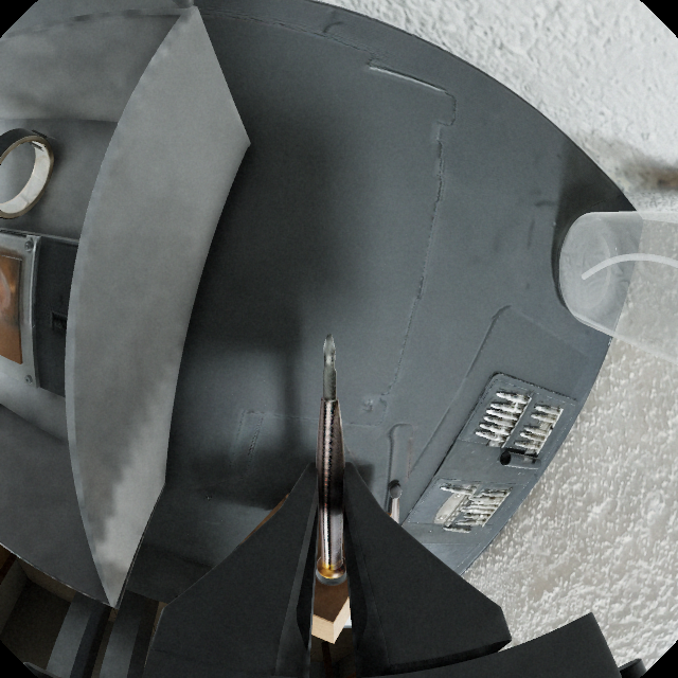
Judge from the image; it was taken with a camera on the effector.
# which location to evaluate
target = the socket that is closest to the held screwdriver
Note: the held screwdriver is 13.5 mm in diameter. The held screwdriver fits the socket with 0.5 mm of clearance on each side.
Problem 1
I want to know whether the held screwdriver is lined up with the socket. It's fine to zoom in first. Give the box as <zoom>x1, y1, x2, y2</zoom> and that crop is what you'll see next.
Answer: <zoom>260, 490, 380, 610</zoom>
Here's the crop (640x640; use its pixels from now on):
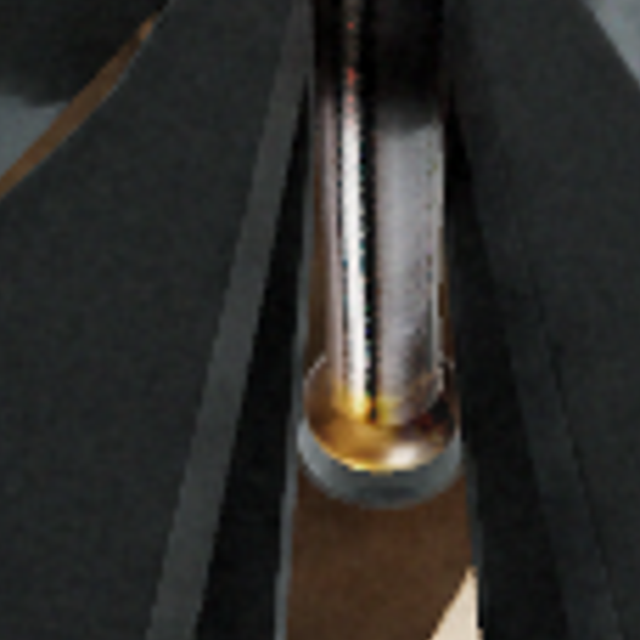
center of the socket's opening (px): (382, 435)
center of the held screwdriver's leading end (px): (384, 415)
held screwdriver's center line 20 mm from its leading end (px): (382, 283)
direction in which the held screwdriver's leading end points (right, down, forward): [-0.01, 0.96, 0.27]
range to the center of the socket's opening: 15.9 cm
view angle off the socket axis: 31 deg
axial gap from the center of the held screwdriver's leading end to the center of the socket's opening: 6.0 mm
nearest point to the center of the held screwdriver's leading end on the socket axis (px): (382, 401)
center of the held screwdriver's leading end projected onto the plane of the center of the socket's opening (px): (384, 448)
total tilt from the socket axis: 1 deg
